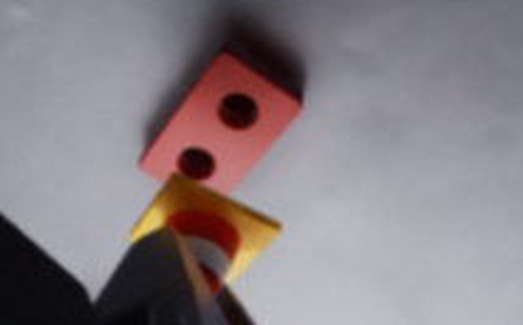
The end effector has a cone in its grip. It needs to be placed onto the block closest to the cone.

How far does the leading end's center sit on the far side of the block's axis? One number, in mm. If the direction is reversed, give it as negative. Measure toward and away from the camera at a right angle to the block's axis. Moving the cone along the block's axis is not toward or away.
6.4

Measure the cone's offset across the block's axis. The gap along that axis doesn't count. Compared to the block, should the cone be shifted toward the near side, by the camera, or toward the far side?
Toward the near side, 6.4 mm.

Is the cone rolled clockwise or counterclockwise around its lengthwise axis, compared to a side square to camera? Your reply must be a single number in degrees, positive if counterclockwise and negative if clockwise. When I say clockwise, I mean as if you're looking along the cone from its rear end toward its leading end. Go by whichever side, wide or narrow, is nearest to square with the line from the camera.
-15.2

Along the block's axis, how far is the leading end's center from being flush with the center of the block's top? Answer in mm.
29.5 mm

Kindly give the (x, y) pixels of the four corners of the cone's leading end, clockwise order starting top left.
(174,169), (283,223), (229,278), (130,232)

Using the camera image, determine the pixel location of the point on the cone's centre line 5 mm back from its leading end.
(199,244)

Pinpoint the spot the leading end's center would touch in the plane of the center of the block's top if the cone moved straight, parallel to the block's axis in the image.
(222,161)

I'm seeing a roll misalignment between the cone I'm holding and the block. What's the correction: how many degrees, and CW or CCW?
4.0° CW

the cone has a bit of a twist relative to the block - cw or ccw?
ccw

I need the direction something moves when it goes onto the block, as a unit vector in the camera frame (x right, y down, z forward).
[0.16, -0.65, 0.75]

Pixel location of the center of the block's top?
(216,138)

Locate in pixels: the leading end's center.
(203,228)

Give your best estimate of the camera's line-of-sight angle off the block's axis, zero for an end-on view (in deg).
32.0 deg

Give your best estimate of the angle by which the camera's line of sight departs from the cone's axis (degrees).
52.2 deg

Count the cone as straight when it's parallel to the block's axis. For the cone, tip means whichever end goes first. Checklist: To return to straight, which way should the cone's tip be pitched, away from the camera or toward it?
The tip should be pitched 13.8° away from the camera.

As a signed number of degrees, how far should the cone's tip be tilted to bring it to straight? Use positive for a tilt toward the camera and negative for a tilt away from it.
-13.8°

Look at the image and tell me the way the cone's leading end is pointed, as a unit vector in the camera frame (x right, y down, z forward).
[0.21, -0.80, 0.57]
